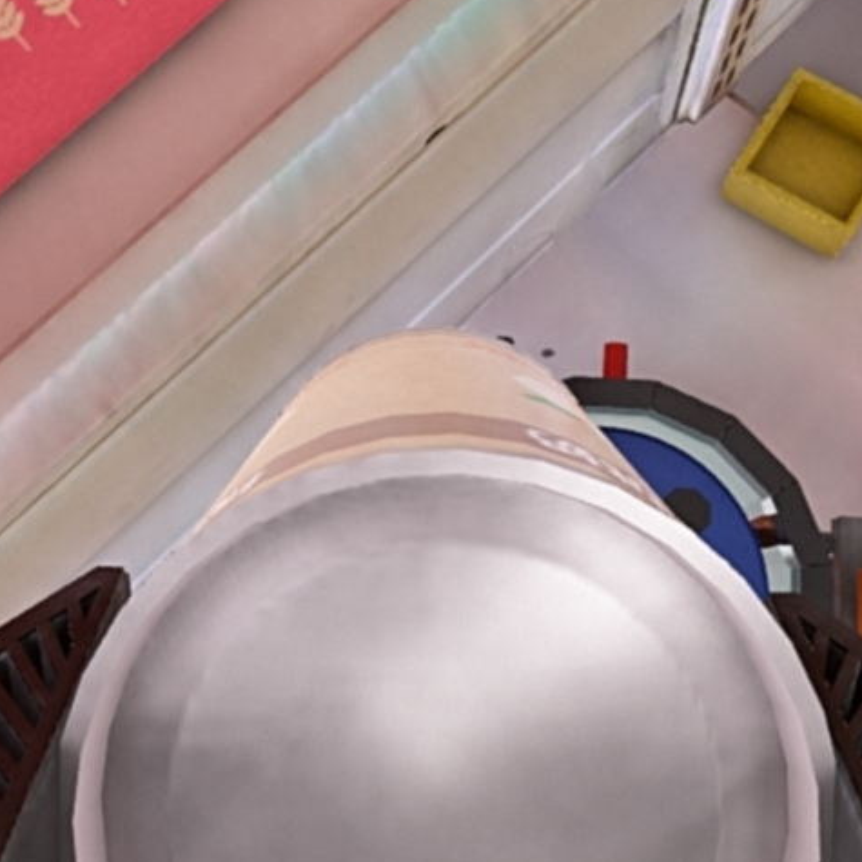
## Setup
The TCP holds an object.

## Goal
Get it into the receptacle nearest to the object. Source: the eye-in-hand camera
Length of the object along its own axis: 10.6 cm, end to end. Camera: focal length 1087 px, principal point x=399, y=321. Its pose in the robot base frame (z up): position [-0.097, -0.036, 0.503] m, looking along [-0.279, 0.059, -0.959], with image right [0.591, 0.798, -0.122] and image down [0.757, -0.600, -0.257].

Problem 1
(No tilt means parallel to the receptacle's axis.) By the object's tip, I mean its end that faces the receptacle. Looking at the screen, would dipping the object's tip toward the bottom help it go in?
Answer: Yes

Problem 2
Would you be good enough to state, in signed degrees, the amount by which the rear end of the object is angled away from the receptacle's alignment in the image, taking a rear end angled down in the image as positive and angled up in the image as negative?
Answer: +20°

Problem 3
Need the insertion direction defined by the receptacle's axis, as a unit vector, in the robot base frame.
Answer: [0.00, 0.00, -1.00]

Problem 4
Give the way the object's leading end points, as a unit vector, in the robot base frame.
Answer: [-0.33, 0.13, -0.94]

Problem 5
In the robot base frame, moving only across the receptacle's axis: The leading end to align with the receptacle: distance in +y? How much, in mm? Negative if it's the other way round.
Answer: 15.2

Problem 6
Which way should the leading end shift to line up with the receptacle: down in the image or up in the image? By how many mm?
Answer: 15.2 mm down

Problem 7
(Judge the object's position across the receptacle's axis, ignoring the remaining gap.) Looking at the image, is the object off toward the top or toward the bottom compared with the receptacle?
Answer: It's off toward the top of the image.

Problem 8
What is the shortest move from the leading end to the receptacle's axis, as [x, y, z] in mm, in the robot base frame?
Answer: [30.2, 15.2, 0.0]

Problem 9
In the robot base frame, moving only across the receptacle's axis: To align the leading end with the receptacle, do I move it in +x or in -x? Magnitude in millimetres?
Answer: 30.2 mm +x

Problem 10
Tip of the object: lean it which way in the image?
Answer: Right

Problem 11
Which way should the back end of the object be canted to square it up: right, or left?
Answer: It should be canted left.

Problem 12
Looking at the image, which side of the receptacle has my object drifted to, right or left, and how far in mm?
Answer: Left, 30.2 mm

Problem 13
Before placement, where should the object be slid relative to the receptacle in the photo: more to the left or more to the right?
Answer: It should be slid more to the right.
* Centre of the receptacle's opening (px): x=607, y=590
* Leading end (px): x=432, y=500
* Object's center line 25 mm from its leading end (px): x=433, y=541
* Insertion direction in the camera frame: [0.12, 0.26, 0.96]
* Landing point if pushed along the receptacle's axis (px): x=438, y=506
